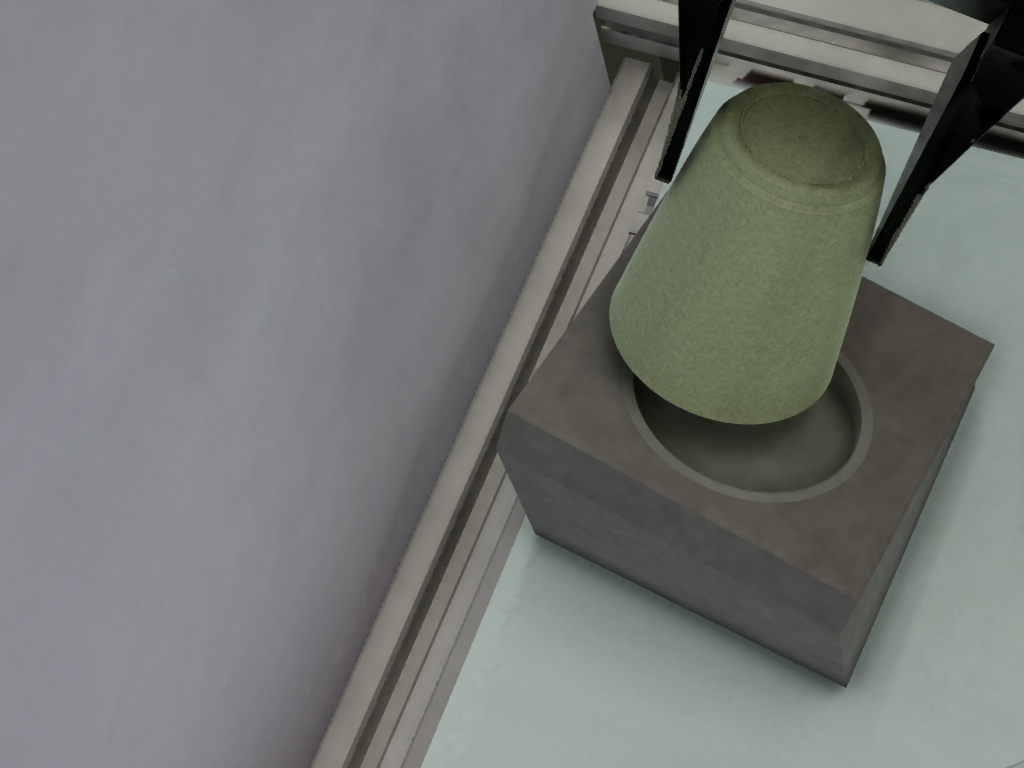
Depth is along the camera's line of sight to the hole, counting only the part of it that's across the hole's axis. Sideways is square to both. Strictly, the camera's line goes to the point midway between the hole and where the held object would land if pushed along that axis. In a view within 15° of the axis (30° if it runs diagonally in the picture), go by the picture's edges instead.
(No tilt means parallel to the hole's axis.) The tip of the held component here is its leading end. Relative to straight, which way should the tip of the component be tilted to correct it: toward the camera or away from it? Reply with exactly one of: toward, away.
away

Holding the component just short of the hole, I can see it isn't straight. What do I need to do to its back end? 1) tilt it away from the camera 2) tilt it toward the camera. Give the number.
2

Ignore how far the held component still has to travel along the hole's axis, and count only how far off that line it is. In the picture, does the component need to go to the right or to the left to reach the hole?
It needs to go to the right.

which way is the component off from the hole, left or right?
left

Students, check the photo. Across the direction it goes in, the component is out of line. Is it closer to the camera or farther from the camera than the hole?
Farther
